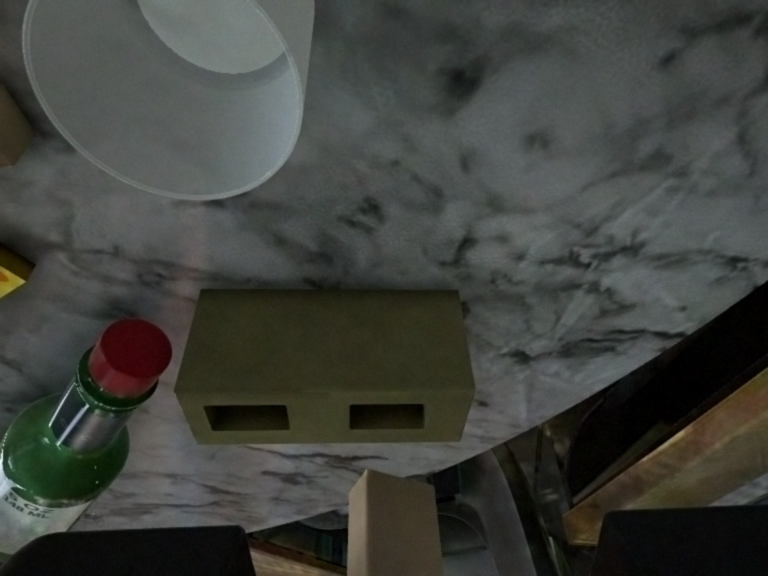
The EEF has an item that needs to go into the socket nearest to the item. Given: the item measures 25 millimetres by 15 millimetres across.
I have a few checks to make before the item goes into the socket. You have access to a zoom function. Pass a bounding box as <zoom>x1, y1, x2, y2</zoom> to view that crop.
<zoom>250, 316, 510, 576</zoom>
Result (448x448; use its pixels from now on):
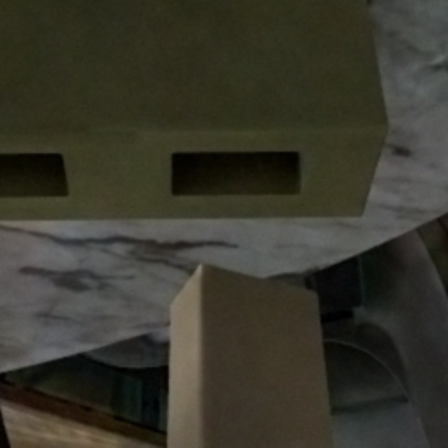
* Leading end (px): [244, 296]
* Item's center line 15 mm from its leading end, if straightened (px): [247, 376]
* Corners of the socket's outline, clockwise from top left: [171, 152], [311, 151], [302, 194], [171, 195]

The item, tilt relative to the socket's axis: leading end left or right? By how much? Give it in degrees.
0°
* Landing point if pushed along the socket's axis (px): [240, 210]
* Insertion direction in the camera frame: [-0.03, -0.73, 0.68]
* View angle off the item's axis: 57°

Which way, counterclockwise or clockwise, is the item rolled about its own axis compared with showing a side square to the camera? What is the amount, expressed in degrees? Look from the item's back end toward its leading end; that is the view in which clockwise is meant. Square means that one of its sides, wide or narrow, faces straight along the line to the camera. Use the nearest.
26° clockwise

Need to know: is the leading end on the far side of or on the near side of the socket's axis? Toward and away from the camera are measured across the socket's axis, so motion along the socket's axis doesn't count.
Far side

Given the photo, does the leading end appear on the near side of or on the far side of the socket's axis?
Far side
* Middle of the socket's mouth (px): [239, 174]

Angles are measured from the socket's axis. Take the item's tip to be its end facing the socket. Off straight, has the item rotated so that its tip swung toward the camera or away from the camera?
Away from the camera
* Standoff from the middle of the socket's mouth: 18.3 mm

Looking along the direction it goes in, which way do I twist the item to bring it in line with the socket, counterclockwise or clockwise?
Twist it 23° counterclockwise.

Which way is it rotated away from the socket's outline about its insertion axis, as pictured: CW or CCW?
CW
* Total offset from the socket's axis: 14.8 mm
